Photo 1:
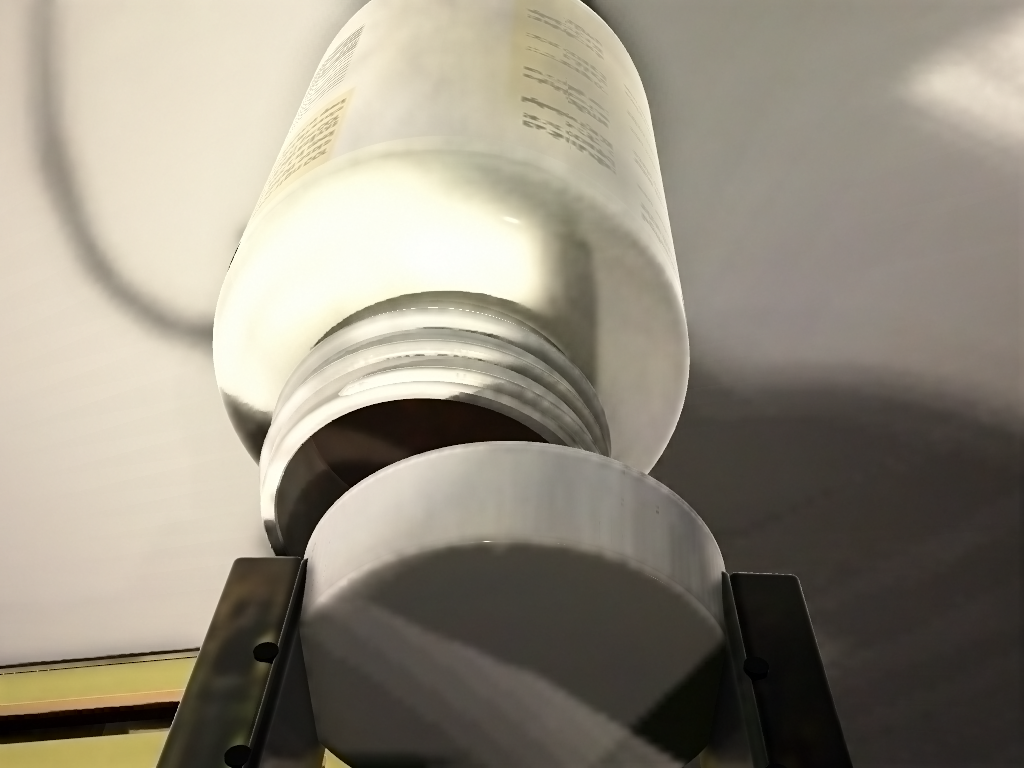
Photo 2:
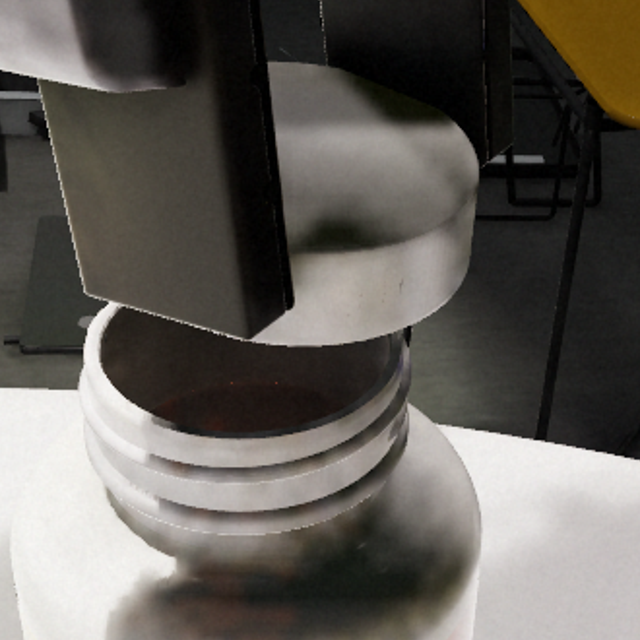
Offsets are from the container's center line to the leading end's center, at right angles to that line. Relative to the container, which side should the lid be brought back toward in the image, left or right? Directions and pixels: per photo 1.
Left
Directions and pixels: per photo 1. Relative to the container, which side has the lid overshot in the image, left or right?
Right
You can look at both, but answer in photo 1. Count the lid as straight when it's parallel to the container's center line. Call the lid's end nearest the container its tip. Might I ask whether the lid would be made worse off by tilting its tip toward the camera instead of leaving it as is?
Yes
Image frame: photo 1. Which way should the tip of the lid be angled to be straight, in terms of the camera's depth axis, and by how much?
Away from the camera, 4°
